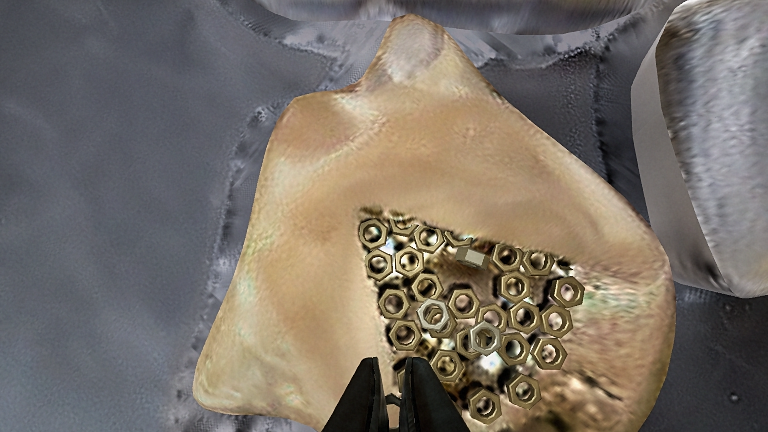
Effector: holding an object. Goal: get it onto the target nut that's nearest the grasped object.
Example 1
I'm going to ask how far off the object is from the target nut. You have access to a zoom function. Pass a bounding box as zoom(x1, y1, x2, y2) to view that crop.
zoom(310, 202, 540, 432)
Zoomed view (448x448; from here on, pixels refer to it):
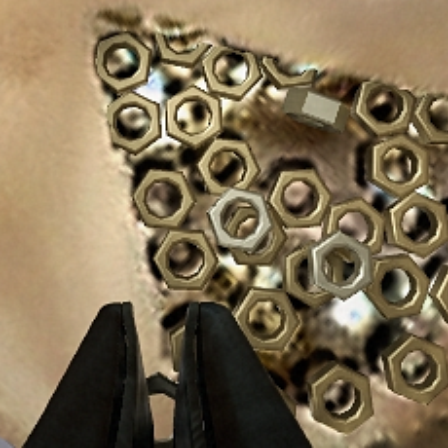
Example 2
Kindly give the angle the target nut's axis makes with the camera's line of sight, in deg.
10 degrees
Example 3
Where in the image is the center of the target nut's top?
(267, 320)
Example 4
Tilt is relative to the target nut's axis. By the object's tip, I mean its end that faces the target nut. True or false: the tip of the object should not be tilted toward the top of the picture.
False
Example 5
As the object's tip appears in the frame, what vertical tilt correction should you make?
Tip tilted up
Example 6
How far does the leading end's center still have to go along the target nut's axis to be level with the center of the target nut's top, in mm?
Unclear when looking along the axis: probably 17 to 31 mm. A look from the side would help.
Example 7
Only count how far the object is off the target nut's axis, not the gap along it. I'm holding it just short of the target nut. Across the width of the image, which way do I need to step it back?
To the right.
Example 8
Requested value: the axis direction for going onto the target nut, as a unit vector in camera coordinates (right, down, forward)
[0.00, 0.19, 0.98]
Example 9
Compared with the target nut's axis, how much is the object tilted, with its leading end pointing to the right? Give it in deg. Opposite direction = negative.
1
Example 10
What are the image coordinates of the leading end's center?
(158, 415)
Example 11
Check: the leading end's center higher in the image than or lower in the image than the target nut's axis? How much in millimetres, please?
Lower, 7 mm
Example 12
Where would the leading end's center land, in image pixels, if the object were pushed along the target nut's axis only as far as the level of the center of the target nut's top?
(155, 378)
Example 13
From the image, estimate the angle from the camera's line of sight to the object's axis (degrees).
5 degrees
